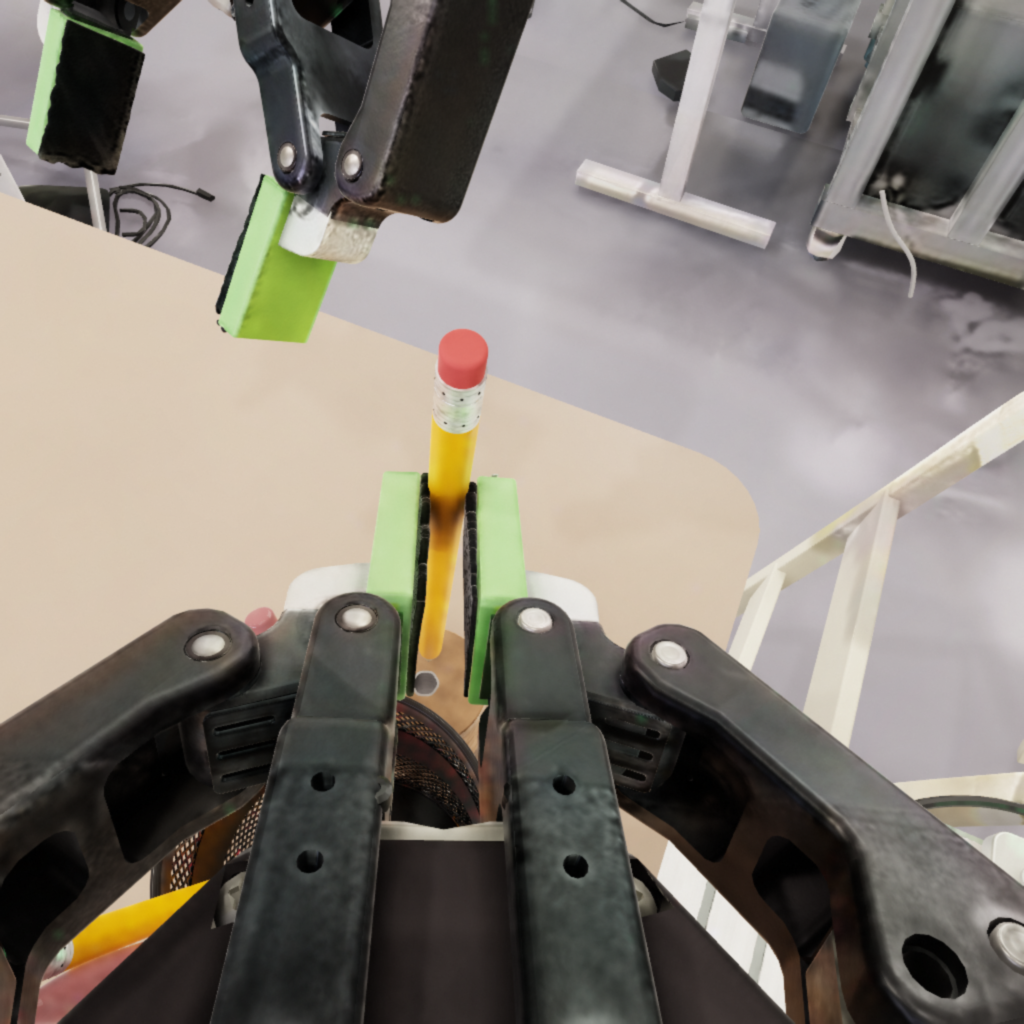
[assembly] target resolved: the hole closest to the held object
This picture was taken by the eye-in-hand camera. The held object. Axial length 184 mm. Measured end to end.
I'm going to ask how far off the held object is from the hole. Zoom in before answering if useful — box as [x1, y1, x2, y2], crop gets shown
[360, 590, 480, 710]
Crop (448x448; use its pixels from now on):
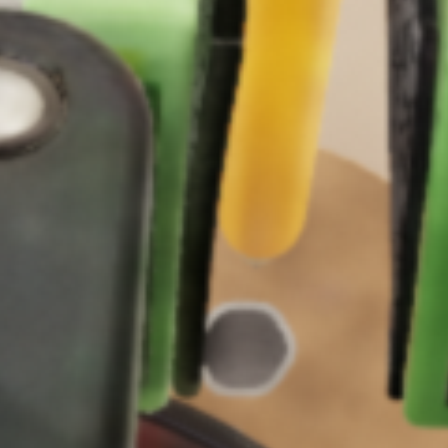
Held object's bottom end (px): [256, 265]
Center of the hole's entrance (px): [243, 348]
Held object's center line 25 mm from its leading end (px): [263, 198]
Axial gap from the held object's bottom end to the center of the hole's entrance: 3.0 mm
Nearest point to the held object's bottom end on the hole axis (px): [242, 336]
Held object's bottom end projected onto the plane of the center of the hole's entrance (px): [257, 277]
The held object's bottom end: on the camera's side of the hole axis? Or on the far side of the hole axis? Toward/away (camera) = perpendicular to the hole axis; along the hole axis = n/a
Far side
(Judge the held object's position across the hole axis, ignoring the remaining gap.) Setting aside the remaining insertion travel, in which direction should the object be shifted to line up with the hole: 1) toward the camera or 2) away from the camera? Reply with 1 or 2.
1
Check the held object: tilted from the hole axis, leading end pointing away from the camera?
Yes
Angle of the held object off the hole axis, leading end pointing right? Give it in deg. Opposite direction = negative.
-2
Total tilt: 10°
